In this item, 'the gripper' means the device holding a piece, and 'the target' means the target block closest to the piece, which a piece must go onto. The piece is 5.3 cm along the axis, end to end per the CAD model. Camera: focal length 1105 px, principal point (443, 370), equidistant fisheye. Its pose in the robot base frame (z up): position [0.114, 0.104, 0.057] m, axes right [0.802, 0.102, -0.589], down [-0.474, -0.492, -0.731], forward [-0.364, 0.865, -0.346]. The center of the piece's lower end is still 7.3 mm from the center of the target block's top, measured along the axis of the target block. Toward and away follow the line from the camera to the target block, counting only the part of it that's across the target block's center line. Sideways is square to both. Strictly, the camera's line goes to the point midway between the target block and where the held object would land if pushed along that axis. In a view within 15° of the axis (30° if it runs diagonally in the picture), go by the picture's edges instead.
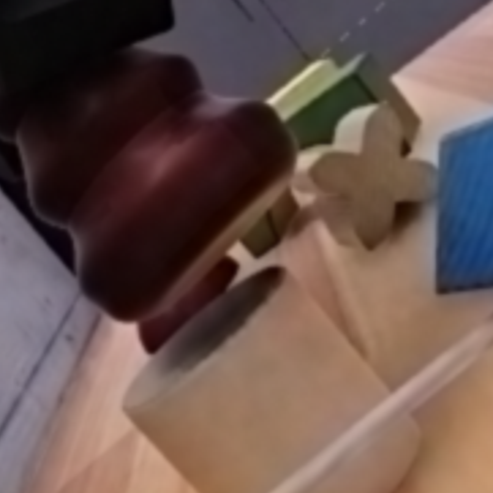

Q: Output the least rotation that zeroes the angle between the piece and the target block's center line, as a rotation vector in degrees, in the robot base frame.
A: [9, 11, 0]
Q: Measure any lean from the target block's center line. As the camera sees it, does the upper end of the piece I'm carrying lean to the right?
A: No
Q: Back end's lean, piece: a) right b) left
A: b
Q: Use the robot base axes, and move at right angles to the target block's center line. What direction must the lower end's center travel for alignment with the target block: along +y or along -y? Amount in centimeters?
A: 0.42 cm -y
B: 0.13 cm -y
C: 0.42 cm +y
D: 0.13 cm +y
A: B
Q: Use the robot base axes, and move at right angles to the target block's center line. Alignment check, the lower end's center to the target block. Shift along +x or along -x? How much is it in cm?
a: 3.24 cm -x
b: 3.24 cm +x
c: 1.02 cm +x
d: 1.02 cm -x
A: d
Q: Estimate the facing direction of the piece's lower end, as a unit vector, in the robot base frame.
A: [0.19, -0.15, -0.97]
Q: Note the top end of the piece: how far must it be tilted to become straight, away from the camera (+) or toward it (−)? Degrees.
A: -13°
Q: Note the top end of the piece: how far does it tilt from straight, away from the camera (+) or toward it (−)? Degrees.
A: 13°
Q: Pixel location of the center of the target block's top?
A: (199, 333)
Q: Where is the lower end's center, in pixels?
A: (222, 245)
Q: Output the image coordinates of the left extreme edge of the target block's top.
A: (117, 406)
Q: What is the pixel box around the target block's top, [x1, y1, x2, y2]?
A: [118, 261, 284, 409]
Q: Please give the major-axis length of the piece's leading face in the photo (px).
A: 239
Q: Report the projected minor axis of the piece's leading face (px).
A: 21
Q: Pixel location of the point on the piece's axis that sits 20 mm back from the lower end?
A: (112, 136)
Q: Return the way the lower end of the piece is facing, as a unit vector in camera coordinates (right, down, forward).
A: [0.71, 0.70, 0.13]
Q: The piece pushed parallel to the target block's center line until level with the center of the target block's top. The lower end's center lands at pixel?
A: (259, 289)
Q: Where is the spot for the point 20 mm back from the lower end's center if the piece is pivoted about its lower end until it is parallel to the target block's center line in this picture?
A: (121, 123)
